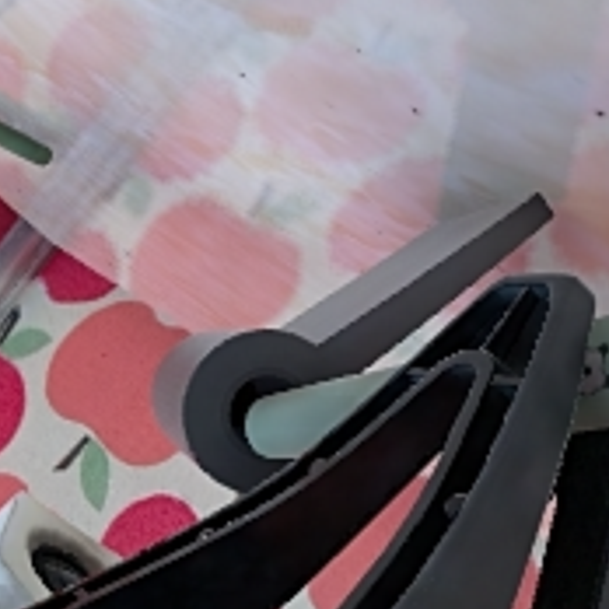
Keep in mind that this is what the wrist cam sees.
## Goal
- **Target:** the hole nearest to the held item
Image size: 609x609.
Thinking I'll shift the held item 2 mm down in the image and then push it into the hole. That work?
No. That move goes the wrong way. Tilt the held item's back end 21° left and 8° down in the image, pivoting on its leading end. Move the held item 2 mm up in the image. Then slide it straight in.
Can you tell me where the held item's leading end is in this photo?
[268, 427]
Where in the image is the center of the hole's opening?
[267, 413]
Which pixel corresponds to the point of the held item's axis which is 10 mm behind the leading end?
[304, 423]
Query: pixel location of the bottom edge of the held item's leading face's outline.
[270, 458]
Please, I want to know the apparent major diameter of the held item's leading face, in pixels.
62
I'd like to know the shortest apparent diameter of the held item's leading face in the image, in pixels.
53
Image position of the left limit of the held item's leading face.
[241, 427]
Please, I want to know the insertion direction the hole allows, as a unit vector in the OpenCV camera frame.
[-0.15, 0.23, 0.96]
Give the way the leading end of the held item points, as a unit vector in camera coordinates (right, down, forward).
[-0.49, 0.34, 0.80]
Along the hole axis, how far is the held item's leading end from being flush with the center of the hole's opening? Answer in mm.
Unclear from nearly end-on: about 0 to 17 mm. A look from the side would settle it.
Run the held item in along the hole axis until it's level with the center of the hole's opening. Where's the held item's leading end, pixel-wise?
[265, 426]
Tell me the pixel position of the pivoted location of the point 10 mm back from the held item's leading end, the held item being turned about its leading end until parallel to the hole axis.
[282, 433]
